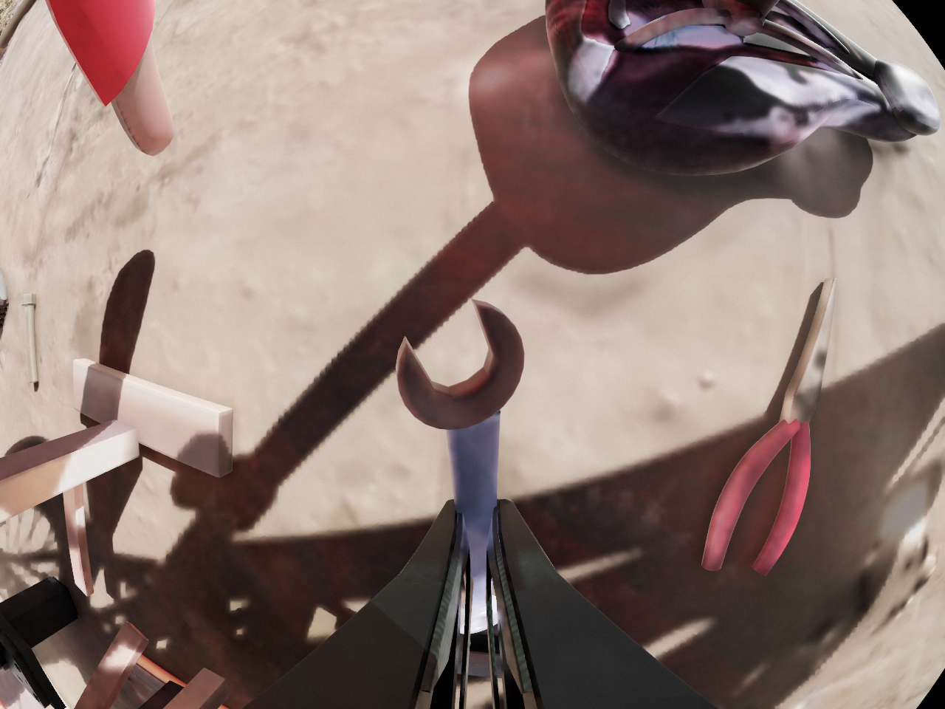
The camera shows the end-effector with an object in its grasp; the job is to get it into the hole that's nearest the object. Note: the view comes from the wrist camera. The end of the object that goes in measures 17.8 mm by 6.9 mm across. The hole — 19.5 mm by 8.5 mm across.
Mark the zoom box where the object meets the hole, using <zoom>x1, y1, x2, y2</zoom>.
<zoom>410, 540, 570, 700</zoom>
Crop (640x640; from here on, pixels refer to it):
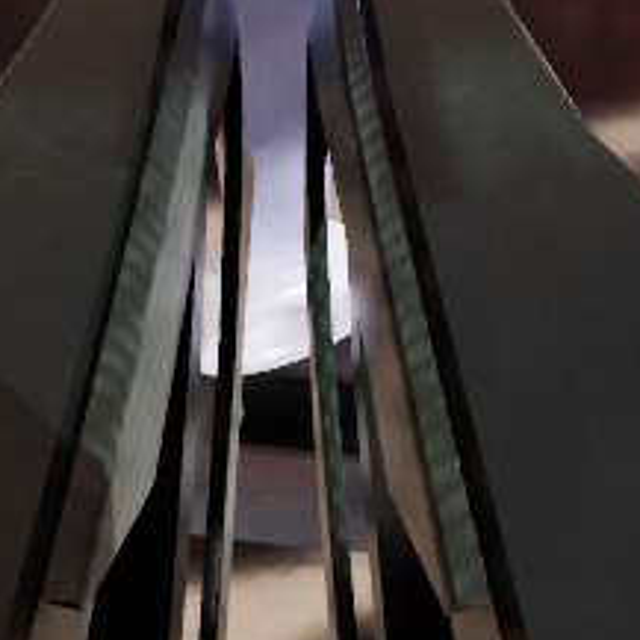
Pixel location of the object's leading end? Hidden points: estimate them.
(278, 333)
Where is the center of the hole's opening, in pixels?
(322, 415)
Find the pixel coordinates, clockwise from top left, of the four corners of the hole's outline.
(237, 370), (418, 388), (411, 460), (225, 441)
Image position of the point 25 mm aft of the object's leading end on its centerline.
(274, 231)
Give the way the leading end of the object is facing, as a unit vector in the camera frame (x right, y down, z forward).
[0.03, 0.83, 0.55]
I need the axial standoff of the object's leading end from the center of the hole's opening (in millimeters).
28.6
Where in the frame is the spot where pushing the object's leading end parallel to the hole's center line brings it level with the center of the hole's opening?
(280, 422)
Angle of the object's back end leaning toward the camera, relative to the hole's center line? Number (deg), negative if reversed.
1
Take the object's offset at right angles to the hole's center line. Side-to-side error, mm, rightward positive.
-4.4 mm
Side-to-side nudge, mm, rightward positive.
4.4 mm
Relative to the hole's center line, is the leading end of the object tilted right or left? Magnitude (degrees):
1 degree right
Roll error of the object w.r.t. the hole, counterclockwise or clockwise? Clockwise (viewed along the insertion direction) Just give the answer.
Counterclockwise
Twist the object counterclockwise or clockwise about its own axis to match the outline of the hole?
Clockwise
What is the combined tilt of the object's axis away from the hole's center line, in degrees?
1
